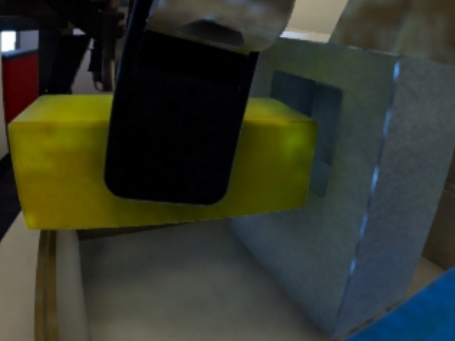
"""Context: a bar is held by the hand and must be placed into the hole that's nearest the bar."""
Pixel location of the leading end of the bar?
(289, 149)

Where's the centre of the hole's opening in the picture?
(296, 128)

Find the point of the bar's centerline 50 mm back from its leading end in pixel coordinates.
(74, 155)

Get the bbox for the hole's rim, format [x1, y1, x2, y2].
[263, 68, 343, 200]

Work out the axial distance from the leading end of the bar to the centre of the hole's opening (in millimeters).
1.5 mm

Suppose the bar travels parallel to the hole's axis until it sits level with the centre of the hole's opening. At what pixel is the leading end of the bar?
(294, 148)

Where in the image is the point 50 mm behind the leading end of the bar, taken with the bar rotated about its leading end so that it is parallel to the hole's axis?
(71, 169)

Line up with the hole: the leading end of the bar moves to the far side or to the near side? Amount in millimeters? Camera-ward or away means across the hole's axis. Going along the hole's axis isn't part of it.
near side, 1.8 mm

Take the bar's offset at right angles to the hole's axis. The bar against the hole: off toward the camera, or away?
away

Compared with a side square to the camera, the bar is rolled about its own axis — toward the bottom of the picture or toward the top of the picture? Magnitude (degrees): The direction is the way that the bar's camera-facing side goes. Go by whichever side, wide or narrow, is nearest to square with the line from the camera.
down, 21°

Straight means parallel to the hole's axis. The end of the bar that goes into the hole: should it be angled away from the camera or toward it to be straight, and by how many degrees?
Away from the camera, 6°

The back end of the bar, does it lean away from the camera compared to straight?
Yes

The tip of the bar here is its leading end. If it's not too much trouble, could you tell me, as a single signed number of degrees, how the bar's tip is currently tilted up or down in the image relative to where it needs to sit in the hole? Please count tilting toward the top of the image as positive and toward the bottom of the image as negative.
-3°

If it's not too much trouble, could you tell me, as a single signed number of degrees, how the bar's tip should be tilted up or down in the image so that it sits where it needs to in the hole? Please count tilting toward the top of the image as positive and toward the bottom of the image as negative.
+3°

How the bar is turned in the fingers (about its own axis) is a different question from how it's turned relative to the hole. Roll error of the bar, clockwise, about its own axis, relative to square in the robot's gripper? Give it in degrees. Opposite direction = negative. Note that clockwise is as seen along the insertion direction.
2
